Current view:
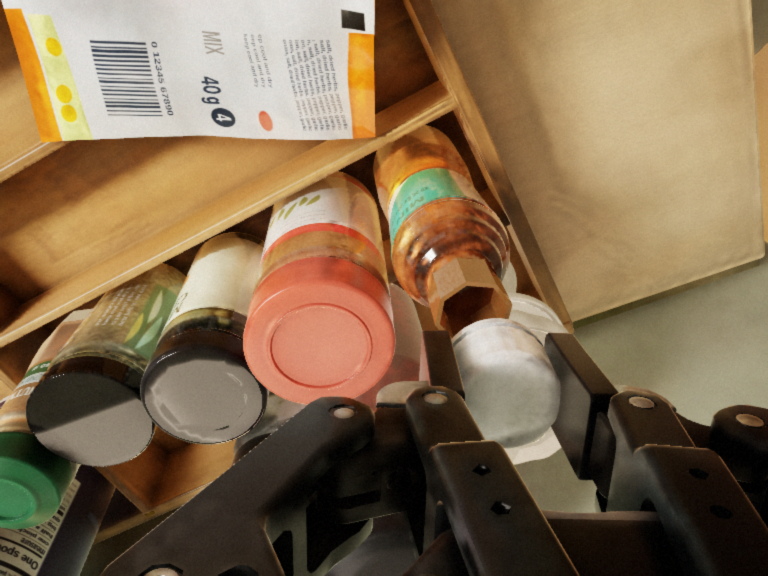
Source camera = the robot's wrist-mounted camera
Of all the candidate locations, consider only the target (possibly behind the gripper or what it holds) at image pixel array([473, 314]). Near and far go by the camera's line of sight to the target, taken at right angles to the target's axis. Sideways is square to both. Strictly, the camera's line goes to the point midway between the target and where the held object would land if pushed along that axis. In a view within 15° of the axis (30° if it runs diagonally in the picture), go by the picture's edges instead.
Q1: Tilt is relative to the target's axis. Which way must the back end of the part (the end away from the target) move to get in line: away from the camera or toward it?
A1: Away from the camera
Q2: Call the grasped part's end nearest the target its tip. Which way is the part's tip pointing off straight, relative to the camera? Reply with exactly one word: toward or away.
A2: away
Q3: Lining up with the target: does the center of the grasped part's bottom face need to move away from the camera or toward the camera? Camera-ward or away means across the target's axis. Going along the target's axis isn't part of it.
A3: toward
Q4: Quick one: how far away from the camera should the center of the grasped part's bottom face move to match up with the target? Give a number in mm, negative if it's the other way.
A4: -3.6
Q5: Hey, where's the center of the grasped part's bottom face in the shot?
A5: (493, 367)
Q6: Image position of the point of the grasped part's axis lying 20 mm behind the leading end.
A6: (507, 402)
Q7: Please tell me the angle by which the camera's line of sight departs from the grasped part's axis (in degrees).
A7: 27°
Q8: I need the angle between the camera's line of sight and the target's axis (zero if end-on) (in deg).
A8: 34°
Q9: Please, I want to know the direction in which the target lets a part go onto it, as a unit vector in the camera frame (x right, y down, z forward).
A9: [-0.07, -0.48, 0.87]
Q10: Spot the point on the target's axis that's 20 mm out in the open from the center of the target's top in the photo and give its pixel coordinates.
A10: (487, 352)
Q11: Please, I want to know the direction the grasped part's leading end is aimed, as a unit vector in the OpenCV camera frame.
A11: [0.00, -0.31, 0.95]
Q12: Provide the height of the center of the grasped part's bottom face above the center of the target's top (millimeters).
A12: 22.7 mm
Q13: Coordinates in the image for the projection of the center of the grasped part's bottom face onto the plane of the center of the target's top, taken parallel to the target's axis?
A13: (476, 323)
